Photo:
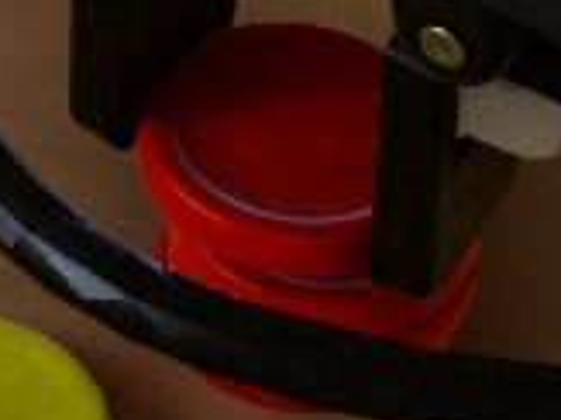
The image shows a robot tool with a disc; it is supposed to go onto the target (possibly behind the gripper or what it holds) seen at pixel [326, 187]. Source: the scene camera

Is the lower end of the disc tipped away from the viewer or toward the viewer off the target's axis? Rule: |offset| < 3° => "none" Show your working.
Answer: If it were straight, the disc would be seen about 42° from end-on
It's seen about 46° from end-on
Its upper end leans 46 - 42 = 4° away from the viewer, so its lower end points toward the viewer
Answer: Toward
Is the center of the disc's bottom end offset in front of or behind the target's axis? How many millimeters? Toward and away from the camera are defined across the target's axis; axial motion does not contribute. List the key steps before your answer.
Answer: Lower end at [291, 166], target at [326, 187]
Gap along the axis ≈ 6.7 mm
Pushed straight on, it lands at [286, 210]
Its miss has a component of 27.6 px toward the viewer
Scale that way ≈ 7.31 px/mm
Offset = 27.6 / 7.31 = 3.8 mm
Answer: 3.8 mm in front
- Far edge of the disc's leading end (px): [303, 59]
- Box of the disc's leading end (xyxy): [134, 58, 448, 280]
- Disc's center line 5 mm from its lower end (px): [297, 131]
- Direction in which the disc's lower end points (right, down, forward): [-0.07, 0.75, 0.66]
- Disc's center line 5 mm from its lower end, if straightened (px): [294, 133]
